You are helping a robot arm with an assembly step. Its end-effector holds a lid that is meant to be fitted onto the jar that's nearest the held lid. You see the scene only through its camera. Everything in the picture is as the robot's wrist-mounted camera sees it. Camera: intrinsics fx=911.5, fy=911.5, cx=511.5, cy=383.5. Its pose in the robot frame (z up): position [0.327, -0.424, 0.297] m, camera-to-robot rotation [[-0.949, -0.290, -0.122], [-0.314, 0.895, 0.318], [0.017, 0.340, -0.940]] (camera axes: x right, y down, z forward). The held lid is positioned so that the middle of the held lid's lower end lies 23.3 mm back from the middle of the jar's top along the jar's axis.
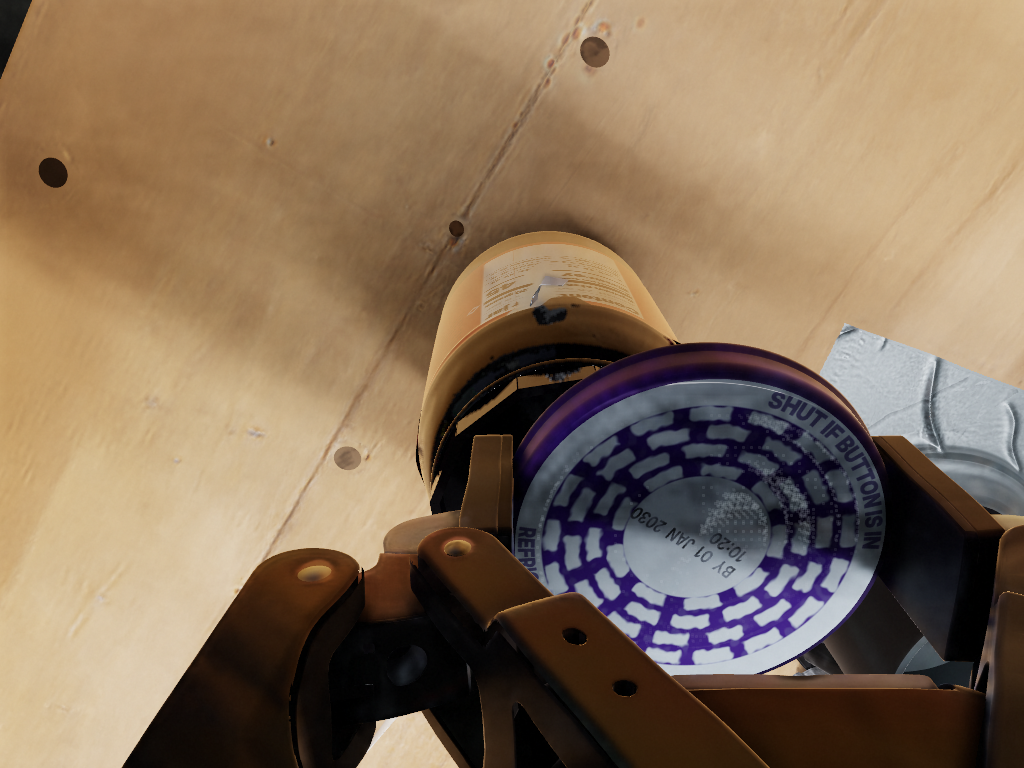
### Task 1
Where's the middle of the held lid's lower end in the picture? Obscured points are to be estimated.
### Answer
(689,514)
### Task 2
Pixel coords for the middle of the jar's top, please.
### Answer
(576,515)
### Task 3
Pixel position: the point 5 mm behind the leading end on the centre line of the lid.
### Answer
(694,530)
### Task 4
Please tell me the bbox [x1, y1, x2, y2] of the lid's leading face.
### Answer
[501, 341, 879, 659]
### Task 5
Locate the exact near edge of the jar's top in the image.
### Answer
(535,383)
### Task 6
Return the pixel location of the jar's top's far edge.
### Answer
(613,634)
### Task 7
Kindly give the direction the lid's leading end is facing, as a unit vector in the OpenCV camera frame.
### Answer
[-0.01, -0.43, 0.90]
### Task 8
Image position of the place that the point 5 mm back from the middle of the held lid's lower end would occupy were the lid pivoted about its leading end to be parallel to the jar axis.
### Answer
(694,528)
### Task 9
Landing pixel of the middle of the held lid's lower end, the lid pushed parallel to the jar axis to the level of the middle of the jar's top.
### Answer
(665,459)
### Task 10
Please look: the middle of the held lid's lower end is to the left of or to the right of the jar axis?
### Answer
right
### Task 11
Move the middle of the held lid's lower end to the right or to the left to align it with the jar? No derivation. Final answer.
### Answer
left
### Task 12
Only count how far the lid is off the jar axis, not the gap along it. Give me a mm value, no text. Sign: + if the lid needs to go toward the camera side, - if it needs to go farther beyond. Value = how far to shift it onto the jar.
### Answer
-6.8
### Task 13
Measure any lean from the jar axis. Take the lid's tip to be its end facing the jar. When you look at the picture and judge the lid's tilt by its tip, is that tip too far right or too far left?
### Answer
The tip is too far right.
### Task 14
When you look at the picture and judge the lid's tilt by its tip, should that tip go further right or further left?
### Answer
The tip should go further left.
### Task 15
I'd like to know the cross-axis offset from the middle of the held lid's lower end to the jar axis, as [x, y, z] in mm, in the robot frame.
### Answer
[12.9, 17.4, 0.0]
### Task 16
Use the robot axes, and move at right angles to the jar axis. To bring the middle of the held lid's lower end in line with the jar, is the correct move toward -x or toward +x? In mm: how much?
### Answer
12.9 mm +x
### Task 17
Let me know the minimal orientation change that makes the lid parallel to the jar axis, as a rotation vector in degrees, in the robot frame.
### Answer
[6, 1, 0]
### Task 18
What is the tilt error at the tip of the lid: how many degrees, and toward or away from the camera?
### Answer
5° toward the camera
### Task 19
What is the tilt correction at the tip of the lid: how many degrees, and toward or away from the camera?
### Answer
5° away from the camera
